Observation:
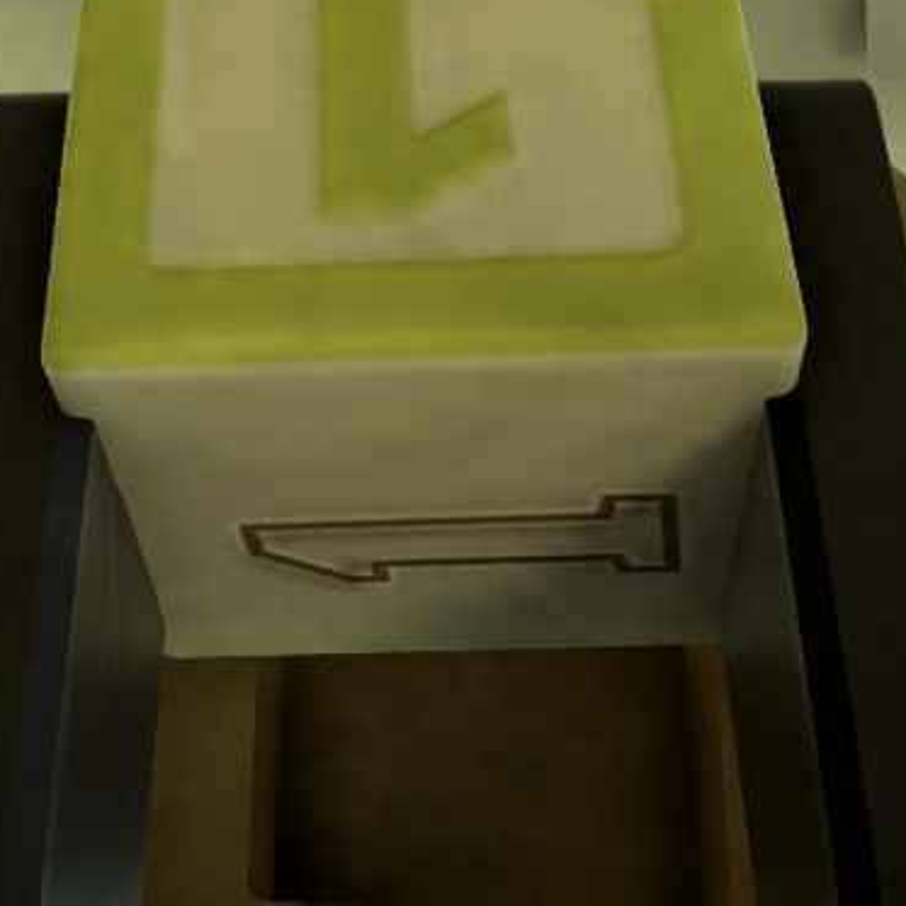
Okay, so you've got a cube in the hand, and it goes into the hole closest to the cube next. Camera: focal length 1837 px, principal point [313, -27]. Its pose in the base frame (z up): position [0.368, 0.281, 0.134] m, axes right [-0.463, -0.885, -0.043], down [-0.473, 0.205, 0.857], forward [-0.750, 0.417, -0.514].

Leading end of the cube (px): [434, 387]
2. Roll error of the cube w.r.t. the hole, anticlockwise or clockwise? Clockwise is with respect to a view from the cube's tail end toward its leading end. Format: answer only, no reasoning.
Anticlockwise
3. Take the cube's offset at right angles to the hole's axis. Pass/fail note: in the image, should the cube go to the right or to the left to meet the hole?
To the right
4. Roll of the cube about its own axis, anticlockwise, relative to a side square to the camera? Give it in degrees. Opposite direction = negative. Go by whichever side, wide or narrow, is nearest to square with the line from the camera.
1
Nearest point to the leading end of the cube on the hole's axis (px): [488, 516]
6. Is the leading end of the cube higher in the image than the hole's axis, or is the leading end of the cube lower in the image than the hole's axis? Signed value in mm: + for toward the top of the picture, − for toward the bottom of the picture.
7.1
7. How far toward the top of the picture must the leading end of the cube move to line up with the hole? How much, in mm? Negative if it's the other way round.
-7.1
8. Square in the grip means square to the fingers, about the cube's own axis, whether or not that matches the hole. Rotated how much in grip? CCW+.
+2°
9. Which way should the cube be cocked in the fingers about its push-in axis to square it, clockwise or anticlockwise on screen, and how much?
clockwise, 2°
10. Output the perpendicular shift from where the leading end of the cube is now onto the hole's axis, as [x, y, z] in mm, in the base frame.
[-1.2, -2.7, 7.0]
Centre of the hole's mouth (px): [484, 648]
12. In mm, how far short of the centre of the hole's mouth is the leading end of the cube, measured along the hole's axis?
Can't tell exactly when looking along the axis: about 27 to 42 mm. A look from the side would settle it.
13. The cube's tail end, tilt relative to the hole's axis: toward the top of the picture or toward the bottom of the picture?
Up
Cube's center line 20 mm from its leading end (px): [425, 174]
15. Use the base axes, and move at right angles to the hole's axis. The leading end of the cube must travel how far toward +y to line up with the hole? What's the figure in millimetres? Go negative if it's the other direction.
-2.7
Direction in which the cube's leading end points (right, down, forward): [0.07, 0.67, 0.74]
